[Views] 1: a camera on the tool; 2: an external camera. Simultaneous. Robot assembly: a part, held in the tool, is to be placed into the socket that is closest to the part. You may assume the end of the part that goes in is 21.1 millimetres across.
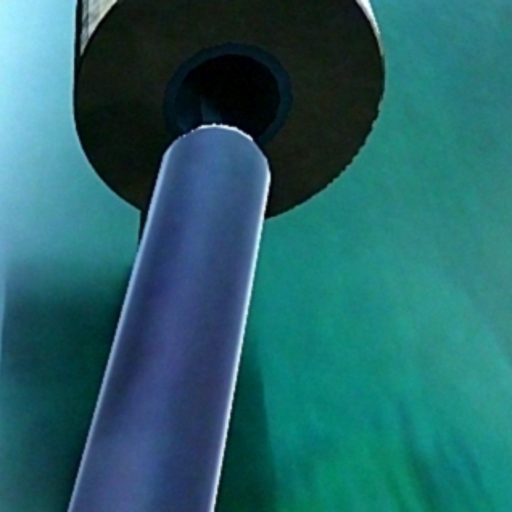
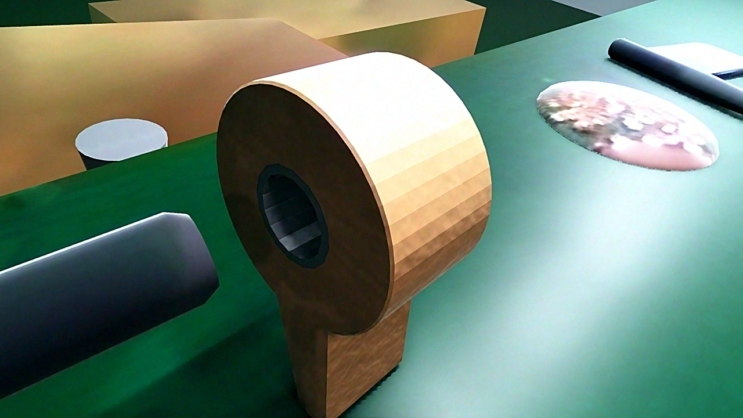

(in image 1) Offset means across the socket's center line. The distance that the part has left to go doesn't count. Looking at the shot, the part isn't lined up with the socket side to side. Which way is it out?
Left
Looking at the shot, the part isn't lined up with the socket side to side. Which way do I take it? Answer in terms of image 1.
Right
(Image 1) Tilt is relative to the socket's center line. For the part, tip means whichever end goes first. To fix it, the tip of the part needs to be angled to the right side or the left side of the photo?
It needs to be angled to the left side.
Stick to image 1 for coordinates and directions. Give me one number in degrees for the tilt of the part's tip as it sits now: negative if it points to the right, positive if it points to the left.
-12°
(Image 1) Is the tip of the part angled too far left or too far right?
Too far right
